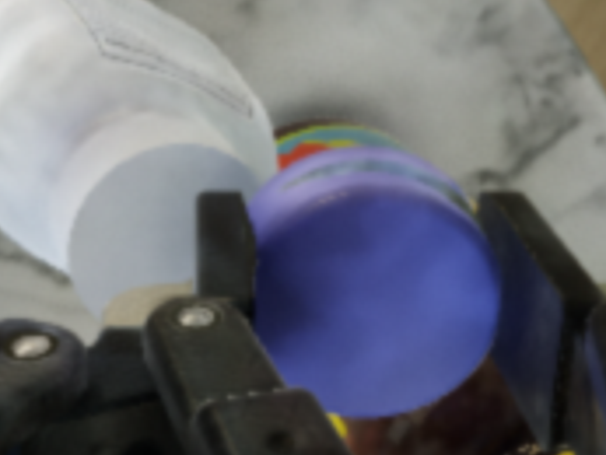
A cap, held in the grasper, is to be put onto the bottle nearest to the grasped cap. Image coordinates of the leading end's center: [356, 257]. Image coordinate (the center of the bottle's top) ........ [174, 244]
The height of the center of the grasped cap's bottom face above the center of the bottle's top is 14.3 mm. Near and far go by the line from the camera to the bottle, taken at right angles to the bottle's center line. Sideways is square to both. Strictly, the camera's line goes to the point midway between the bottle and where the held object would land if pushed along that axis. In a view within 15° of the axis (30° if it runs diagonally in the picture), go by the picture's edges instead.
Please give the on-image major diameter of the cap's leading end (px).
251 px

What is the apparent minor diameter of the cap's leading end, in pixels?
214 px

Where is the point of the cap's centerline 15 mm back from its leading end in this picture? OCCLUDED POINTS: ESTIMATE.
[372, 315]

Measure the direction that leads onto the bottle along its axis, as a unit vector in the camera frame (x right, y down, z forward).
[-0.27, -0.28, 0.92]

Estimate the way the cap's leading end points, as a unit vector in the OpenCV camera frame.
[-0.01, -0.38, 0.93]

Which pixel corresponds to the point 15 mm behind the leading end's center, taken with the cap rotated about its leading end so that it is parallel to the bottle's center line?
[399, 305]

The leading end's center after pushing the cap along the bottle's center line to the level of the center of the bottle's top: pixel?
[320, 218]

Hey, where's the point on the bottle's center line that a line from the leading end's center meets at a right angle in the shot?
[198, 287]

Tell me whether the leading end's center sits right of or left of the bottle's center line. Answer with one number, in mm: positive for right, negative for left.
22.0

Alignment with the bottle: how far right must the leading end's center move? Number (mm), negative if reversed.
-22.0

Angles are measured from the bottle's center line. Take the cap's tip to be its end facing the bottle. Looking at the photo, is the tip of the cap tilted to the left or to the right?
To the right.

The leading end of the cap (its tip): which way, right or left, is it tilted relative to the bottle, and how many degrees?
Right, 15.6°
